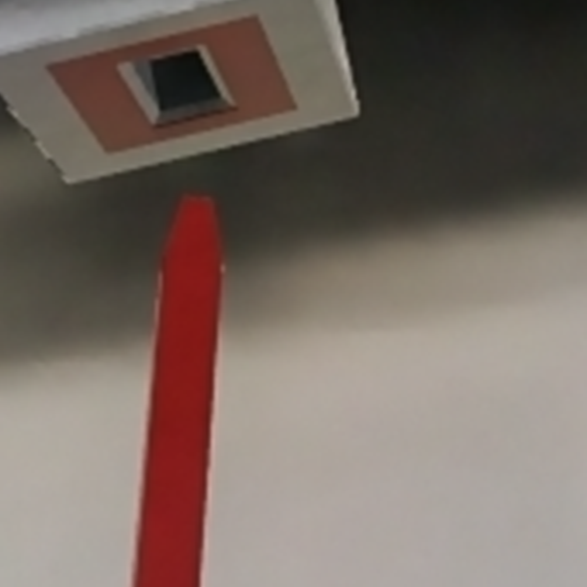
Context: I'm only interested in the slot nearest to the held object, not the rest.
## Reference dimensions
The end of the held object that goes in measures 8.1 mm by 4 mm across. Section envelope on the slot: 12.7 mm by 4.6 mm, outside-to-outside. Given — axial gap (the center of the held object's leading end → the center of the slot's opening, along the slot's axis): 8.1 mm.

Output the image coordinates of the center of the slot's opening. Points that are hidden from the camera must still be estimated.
[176, 86]
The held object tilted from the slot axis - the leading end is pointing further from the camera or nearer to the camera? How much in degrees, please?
14 deg further
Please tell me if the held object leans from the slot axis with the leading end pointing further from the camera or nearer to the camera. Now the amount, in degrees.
14 deg further
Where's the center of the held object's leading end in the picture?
[194, 216]
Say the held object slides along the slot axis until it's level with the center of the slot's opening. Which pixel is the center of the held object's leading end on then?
[172, 104]
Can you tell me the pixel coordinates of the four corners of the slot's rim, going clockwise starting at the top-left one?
[123, 65], [198, 48], [226, 106], [157, 121]
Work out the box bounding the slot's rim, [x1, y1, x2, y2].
[123, 48, 226, 121]
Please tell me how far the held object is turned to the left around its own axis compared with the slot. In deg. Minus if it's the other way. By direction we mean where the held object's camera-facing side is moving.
-14
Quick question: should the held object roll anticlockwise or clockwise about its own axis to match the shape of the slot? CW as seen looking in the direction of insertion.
anticlockwise
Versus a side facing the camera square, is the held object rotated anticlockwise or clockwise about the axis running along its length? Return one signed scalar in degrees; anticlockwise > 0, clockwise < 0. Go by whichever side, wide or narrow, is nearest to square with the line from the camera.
-2
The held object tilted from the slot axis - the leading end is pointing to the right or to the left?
right
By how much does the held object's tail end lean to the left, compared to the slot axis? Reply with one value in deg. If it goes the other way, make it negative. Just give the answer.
14
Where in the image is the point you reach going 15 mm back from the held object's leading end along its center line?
[177, 417]
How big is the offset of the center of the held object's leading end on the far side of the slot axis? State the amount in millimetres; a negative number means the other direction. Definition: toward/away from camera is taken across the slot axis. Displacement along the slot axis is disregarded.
4
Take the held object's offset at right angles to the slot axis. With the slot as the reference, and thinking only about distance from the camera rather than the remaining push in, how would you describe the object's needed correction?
Closer to the camera
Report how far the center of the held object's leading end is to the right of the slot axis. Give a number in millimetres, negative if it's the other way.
0
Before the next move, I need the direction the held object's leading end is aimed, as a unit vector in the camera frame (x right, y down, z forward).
[0.07, -0.88, 0.48]
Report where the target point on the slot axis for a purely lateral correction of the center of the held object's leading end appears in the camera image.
[199, 200]
